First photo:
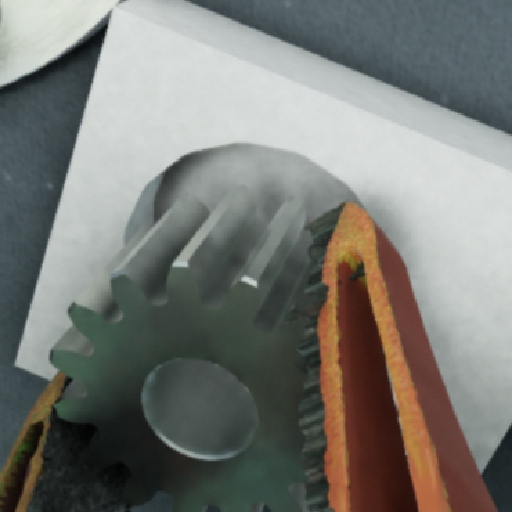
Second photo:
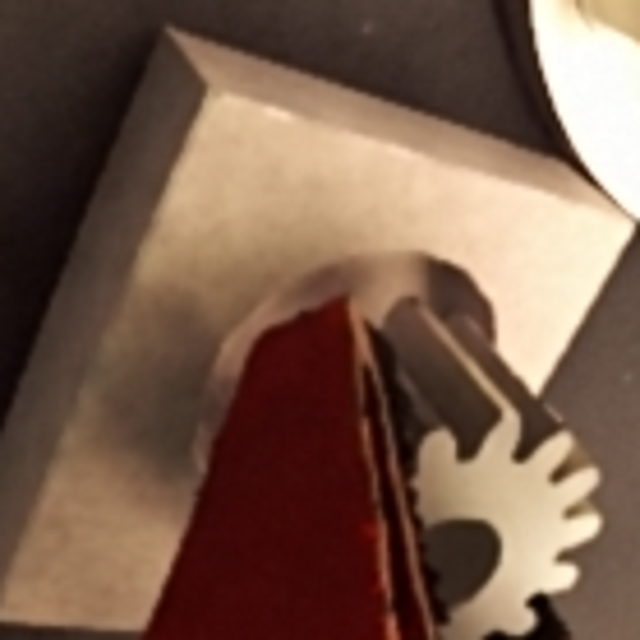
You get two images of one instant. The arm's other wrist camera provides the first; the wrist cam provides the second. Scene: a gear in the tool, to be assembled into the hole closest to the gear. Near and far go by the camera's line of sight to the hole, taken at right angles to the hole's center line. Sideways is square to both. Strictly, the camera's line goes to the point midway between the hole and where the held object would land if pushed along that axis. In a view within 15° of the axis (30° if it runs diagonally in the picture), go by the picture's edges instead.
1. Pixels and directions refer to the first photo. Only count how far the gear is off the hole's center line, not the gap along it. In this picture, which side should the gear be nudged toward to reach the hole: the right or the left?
It should be nudged toward the left.
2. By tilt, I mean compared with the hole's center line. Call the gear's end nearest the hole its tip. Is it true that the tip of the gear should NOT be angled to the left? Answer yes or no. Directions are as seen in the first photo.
no
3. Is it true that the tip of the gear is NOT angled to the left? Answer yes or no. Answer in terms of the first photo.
yes
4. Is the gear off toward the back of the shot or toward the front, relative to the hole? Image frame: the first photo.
Toward the back
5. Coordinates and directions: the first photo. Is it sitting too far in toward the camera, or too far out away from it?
Too far out away from it
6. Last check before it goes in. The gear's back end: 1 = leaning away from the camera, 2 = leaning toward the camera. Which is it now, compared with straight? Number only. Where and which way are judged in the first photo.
1
